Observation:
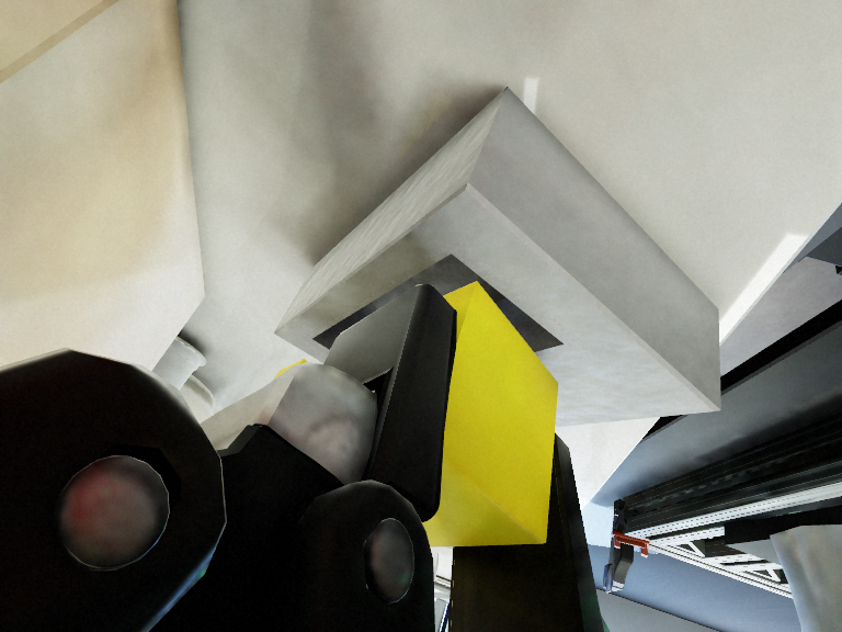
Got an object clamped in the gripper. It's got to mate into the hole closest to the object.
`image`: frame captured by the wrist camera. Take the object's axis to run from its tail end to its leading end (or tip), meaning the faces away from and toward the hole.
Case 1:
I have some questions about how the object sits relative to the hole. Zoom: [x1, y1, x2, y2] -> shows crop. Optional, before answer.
[130, 60, 650, 580]
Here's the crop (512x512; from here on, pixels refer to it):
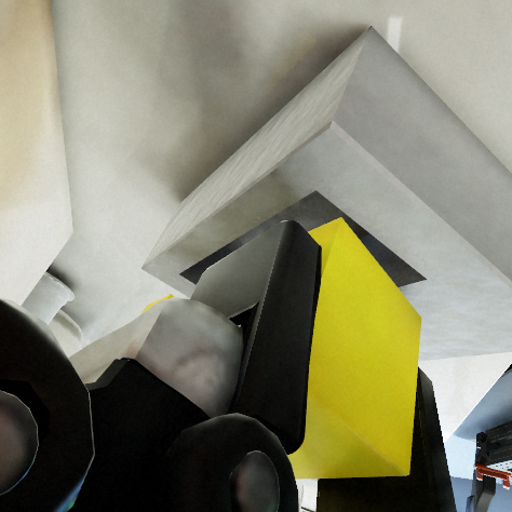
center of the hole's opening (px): (280, 276)
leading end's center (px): (268, 308)
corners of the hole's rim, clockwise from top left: (178, 274), (315, 189), (427, 279), (261, 324)
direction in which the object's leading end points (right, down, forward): [0.27, -0.66, 0.70]
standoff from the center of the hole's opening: 8.6 mm
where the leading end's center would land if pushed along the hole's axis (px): (280, 277)

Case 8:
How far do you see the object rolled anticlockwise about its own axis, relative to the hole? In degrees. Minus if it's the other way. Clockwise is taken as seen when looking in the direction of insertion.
-9

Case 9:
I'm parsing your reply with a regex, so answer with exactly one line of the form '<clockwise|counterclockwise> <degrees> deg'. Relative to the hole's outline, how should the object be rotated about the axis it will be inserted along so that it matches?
counterclockwise 9 deg

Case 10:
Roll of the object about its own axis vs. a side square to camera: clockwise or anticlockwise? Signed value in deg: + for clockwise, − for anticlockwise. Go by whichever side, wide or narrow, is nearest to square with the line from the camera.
35

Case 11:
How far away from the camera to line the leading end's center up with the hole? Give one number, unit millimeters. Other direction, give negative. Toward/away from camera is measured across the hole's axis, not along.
-0.4

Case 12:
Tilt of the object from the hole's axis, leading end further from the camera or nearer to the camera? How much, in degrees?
further, 14 deg
